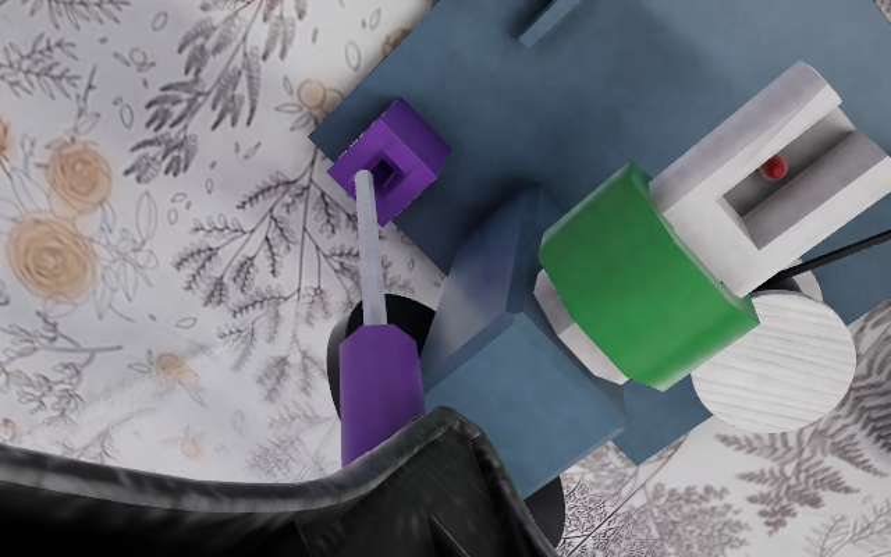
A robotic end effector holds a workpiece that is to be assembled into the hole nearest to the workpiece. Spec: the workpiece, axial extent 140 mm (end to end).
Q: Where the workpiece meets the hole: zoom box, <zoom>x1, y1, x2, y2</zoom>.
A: <zoom>280, 80, 440, 240</zoom>
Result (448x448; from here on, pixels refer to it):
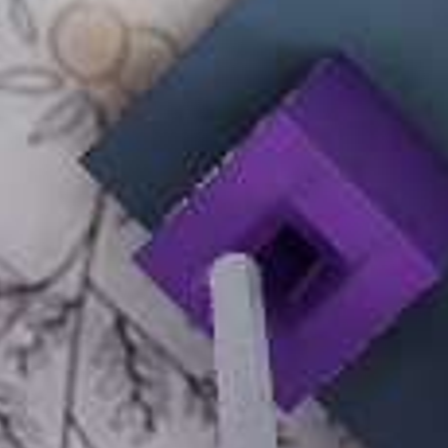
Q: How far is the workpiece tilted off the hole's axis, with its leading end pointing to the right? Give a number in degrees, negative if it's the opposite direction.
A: -15
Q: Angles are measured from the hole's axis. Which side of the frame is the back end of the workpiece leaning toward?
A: Right
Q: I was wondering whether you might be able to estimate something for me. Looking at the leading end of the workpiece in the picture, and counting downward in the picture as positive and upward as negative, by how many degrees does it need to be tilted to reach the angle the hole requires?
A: +10°
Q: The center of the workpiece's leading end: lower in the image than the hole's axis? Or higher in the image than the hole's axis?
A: Higher
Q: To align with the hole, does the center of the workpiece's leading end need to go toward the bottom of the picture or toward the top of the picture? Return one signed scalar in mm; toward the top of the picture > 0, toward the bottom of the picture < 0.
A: -7
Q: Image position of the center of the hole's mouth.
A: (283, 266)
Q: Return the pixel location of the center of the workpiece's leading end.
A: (234, 267)
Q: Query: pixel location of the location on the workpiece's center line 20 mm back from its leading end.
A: (242, 358)
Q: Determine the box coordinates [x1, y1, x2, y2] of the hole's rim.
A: [215, 199, 351, 333]
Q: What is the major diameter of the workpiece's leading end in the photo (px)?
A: 46
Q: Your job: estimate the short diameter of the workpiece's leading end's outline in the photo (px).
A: 41
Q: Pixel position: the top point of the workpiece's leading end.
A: (234, 246)
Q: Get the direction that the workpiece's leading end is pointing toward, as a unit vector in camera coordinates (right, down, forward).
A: [-0.11, -0.54, 0.83]
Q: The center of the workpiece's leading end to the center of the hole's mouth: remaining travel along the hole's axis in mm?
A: 25 mm
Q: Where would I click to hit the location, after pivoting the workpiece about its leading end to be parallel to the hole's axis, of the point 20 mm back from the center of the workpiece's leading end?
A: (188, 326)
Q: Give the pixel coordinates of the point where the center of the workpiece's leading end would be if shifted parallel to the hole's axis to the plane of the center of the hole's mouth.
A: (285, 204)
